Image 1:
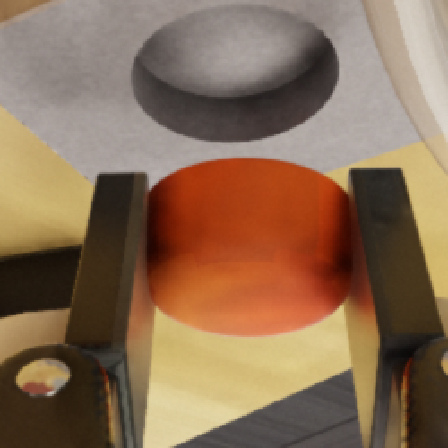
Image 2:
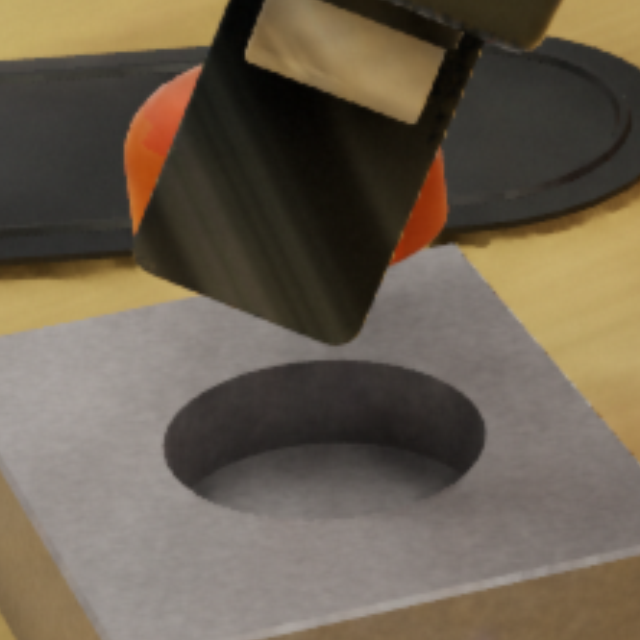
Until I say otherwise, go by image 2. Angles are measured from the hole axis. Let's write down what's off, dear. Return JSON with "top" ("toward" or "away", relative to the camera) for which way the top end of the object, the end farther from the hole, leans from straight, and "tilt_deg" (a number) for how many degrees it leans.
{"top": "away", "tilt_deg": 5.6}

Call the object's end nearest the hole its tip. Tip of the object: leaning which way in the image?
Right

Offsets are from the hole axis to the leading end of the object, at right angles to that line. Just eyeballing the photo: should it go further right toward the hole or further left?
It should go further right.
